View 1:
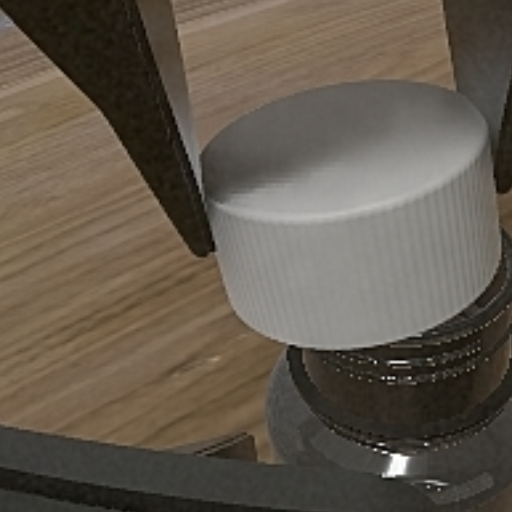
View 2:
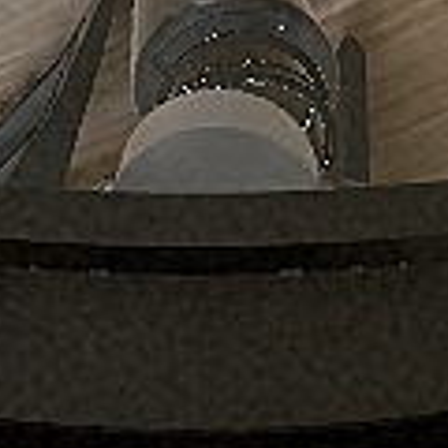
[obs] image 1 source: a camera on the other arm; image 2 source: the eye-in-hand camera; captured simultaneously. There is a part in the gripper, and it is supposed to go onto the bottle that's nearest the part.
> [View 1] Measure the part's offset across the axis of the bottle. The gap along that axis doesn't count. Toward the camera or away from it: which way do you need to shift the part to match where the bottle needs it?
Away
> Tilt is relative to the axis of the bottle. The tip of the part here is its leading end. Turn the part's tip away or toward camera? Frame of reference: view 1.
away
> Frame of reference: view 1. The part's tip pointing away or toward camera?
toward
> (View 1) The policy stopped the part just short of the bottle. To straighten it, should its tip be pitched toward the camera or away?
Its tip should be pitched away from the camera.
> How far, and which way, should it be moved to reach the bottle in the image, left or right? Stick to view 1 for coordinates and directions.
6.0 mm right
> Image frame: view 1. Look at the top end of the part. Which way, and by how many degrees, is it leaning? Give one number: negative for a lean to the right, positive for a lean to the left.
+8°
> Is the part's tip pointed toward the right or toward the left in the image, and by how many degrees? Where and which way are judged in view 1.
Toward the right, 8°
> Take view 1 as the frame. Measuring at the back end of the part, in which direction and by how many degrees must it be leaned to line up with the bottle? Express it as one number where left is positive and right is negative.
-8°
